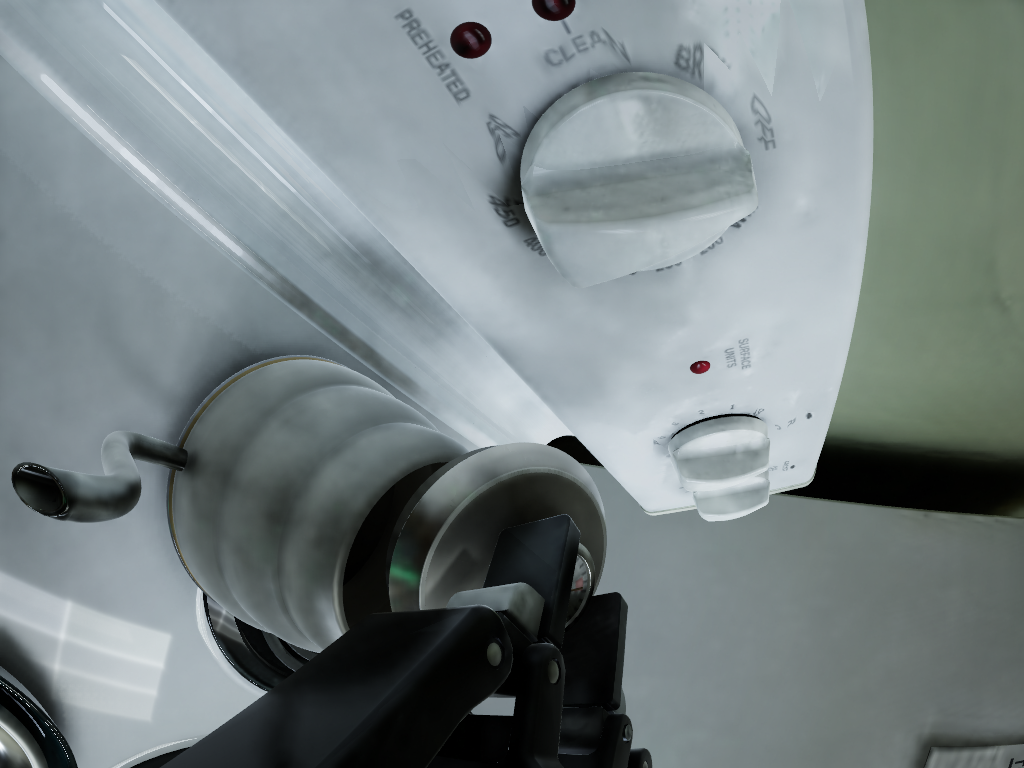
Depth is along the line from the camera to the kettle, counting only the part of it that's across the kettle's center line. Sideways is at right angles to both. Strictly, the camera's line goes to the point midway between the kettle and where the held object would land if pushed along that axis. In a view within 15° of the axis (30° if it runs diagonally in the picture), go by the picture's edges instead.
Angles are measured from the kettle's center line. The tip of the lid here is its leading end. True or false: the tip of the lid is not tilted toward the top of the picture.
False

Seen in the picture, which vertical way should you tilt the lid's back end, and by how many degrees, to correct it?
Up, 10°

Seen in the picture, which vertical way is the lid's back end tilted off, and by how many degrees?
Down, 10°

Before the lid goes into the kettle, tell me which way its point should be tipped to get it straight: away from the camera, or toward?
Toward

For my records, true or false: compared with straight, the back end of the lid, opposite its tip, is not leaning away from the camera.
True

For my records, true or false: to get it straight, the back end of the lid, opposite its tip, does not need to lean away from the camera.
False

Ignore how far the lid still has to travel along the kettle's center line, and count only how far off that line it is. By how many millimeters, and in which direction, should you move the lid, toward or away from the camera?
1.8 mm toward the camera

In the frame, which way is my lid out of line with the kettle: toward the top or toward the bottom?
top

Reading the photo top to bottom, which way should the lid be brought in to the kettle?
Toward the bottom

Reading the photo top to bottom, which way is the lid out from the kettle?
Toward the top
